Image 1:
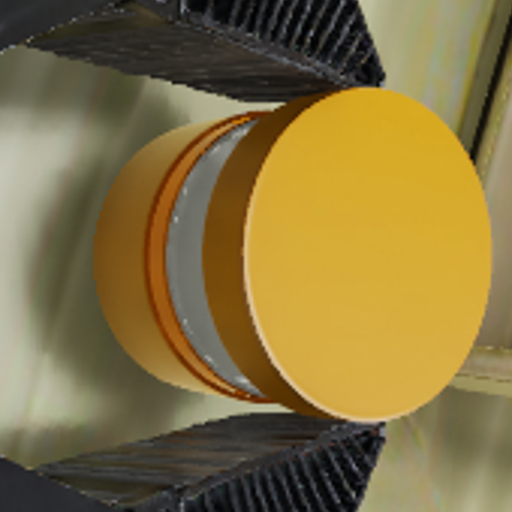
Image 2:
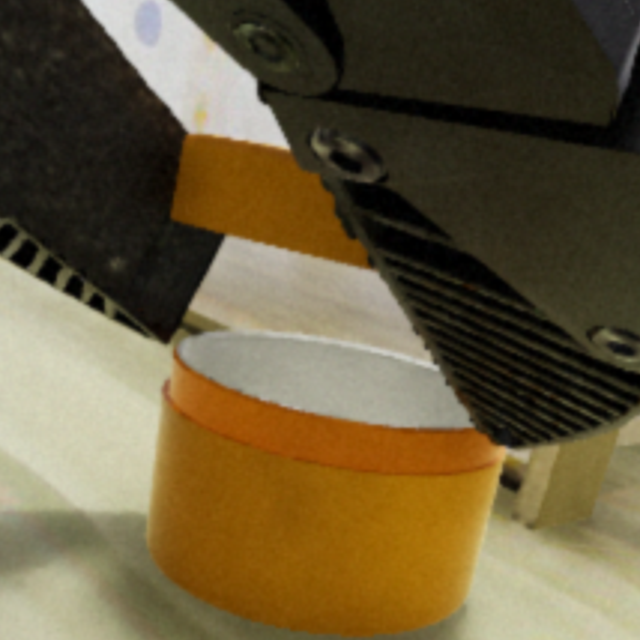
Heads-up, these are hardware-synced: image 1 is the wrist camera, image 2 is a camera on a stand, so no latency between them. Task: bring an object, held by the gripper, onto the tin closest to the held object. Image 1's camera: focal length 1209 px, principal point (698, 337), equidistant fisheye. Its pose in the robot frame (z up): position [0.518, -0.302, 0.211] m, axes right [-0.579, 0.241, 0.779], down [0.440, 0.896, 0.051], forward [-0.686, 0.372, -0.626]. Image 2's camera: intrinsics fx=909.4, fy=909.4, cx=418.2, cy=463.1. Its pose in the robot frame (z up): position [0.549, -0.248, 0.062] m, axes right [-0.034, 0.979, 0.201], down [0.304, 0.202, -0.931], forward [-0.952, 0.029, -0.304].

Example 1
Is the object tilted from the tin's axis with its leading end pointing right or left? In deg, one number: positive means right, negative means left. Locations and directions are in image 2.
-2
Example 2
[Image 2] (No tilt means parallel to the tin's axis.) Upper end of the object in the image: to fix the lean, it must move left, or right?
left
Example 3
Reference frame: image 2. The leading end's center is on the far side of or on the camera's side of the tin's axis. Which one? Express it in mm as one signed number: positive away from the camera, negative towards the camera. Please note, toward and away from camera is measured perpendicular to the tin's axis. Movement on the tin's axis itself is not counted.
-2
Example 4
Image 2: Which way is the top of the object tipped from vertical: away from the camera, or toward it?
away
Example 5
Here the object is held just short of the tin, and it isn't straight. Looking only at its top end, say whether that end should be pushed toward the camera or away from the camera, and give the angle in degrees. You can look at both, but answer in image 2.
Toward the camera, 5°
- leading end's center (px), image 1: (335, 255)
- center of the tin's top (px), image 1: (292, 256)
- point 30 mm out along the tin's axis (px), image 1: (395, 256)
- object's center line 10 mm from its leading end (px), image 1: (375, 254)
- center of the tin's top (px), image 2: (345, 373)
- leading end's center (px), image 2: (357, 262)
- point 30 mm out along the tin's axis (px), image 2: (383, 166)
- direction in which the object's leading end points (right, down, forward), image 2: [-0.23, 0.95, 0.21]
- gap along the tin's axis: 17 mm
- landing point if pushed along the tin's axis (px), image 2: (337, 374)
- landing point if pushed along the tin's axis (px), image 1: (282, 255)
